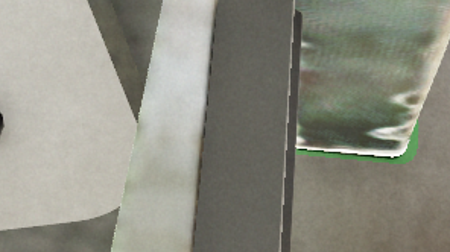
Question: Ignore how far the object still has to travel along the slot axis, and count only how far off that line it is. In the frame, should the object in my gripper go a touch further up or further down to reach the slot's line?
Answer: up
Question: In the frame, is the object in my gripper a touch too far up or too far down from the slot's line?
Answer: down
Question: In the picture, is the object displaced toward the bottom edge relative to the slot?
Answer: Yes
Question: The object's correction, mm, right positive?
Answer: 1 mm
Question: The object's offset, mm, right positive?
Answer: -1 mm
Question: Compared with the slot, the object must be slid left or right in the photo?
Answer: Right
